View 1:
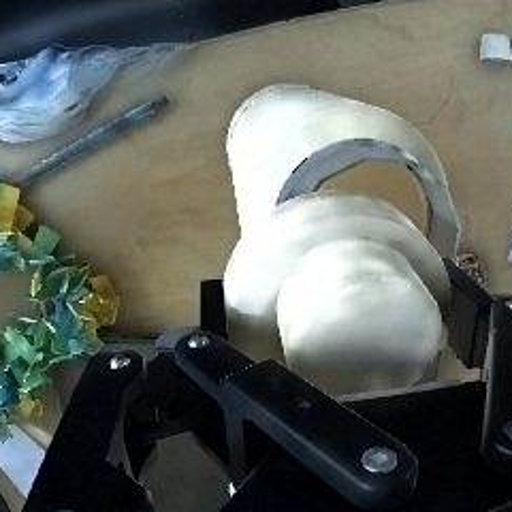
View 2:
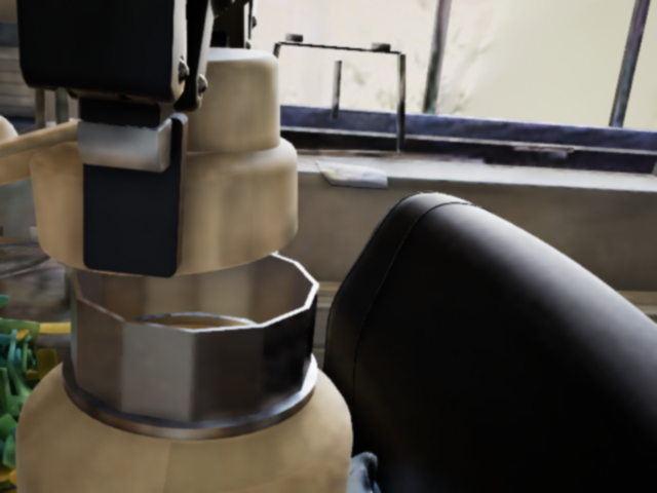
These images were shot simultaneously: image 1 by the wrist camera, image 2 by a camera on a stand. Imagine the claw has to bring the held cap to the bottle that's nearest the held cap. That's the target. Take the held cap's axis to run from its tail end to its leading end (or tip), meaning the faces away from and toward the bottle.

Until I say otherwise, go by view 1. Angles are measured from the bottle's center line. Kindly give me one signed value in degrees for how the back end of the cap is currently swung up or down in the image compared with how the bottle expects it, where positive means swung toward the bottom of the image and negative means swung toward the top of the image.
+5°

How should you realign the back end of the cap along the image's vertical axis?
Tilt it up

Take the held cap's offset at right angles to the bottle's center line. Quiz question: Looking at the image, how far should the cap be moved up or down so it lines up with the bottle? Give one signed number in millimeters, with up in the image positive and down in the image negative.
+12.0 mm

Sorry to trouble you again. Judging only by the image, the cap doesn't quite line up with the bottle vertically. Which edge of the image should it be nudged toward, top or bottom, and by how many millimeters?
Top, 12.0 mm

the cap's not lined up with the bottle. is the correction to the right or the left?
to the right
